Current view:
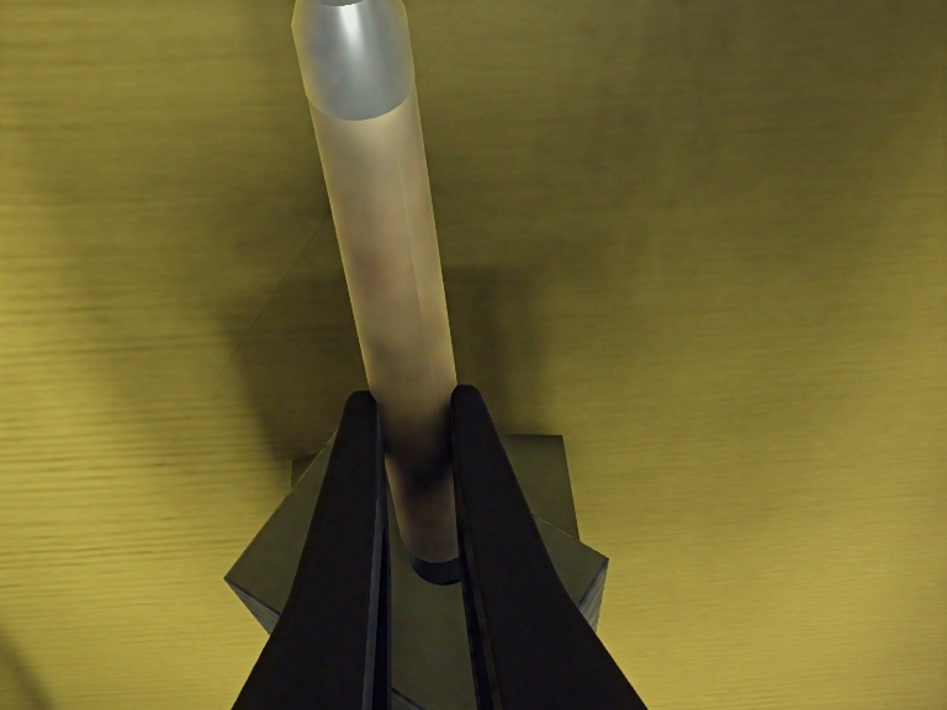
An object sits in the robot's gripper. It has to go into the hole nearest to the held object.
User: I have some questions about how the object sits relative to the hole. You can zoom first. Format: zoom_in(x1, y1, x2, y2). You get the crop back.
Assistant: zoom_in(300, 430, 550, 680)
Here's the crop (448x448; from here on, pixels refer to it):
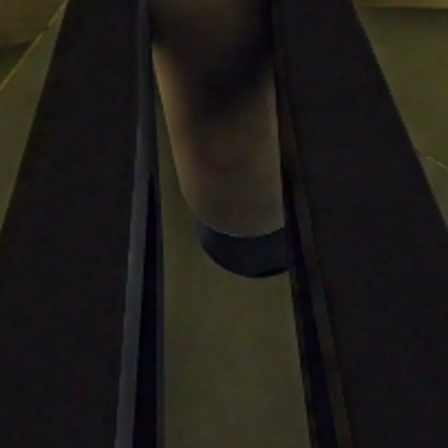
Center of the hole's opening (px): (259, 213)
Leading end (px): (248, 179)
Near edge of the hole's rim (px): (273, 276)
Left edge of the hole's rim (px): (194, 228)
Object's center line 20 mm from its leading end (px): (233, 88)
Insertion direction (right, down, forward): [0.05, 0.49, 0.87]
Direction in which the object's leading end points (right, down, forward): [0.03, 0.51, 0.86]
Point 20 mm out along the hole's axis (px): (242, 137)
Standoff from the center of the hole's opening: 16.0 mm
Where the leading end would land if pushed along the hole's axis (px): (262, 237)

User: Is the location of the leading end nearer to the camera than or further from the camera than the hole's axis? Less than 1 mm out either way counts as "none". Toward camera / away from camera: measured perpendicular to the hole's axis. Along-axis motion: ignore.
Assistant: Nearer

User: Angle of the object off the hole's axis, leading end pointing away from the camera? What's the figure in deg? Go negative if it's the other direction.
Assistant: -0.7

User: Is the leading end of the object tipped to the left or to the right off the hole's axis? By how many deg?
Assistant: 1.3° left

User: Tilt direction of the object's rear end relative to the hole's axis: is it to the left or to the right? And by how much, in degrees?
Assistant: 1.3° right
